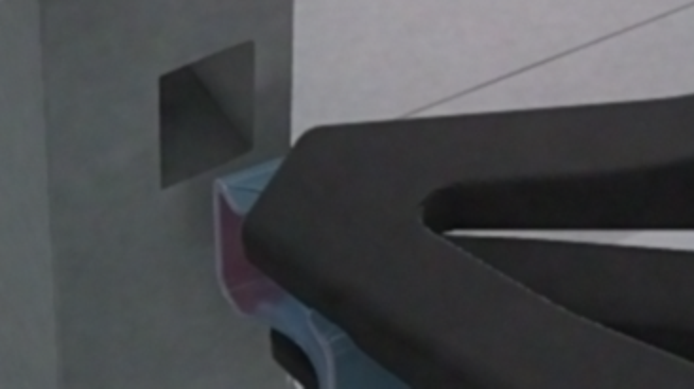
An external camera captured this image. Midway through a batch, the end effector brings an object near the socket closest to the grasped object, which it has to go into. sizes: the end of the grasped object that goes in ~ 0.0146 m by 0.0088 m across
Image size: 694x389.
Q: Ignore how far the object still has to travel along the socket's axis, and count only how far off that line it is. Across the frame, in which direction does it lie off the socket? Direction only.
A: left
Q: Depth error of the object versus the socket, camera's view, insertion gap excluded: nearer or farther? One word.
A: farther
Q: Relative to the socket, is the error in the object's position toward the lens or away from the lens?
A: Away from the lens
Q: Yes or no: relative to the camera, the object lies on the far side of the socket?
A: Yes
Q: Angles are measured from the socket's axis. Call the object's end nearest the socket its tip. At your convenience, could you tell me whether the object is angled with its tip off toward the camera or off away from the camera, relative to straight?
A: Away
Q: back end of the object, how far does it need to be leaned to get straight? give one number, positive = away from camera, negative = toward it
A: +4°
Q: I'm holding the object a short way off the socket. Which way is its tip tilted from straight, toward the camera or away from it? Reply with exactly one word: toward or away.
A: away
